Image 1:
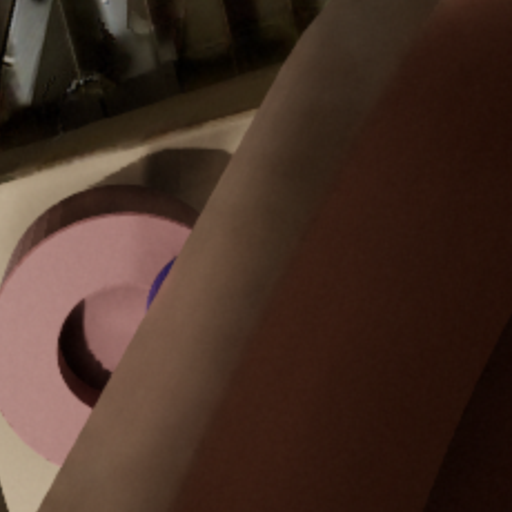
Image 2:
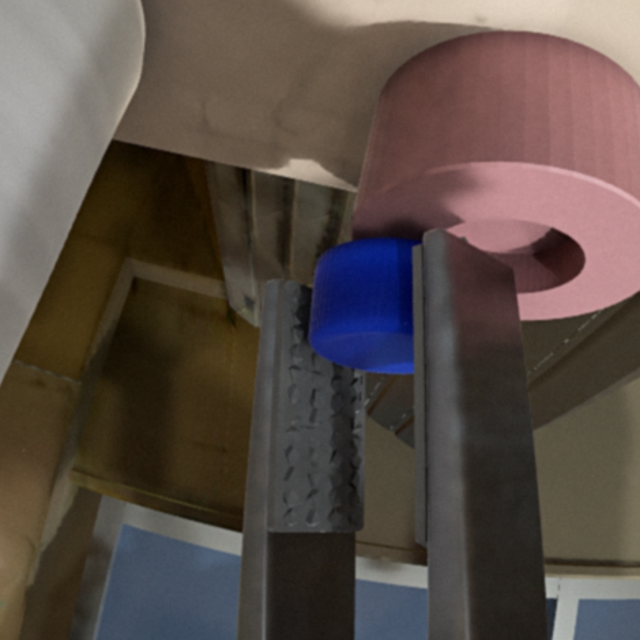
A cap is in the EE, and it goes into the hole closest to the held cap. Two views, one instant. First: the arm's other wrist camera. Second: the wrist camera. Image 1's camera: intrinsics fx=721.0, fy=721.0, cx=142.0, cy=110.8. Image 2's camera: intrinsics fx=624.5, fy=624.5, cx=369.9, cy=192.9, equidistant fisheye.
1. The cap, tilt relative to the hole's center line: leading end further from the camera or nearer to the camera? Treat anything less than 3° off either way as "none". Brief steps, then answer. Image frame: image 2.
Leading end at [393, 273]
10 mm back along its center line: [390, 320]
If it were straight, that would be at [385, 319]
The difference has a component of 0.4 px further from the camera
At about 1.89 px/mm, that's 0.4 / 1.89 = 0.2 mm
Its rear end leans asin(0.2 / 10) = 1° that way, so its leading end points nearer to the camera
=> none
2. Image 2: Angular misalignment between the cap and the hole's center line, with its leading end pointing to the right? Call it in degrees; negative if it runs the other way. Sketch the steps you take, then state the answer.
Leading end at [393, 273]
10 mm back along its center line: [390, 320]
If it were straight, that would be at [385, 319]
The difference has a component of 5.0 px to the right
At about 5.13 px/mm, that's 5.0 / 5.13 = 1.0 mm
Its rear end leans asin(1.0 / 10) = 6° that way, so its leading end points to the left
=> -6
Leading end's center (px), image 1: [215, 312]
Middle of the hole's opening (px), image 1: [126, 350]
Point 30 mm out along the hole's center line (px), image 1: [135, 418]
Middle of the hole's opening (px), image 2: [506, 260]
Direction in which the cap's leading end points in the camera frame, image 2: [0.07, -0.85, 0.52]
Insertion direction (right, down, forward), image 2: [0.17, -0.83, 0.53]
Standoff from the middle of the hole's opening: 5.5 mm
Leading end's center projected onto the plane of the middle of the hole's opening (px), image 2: [397, 250]
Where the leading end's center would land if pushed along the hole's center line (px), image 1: [211, 303]
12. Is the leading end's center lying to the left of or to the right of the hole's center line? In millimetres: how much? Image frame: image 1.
Right, 21.9 mm
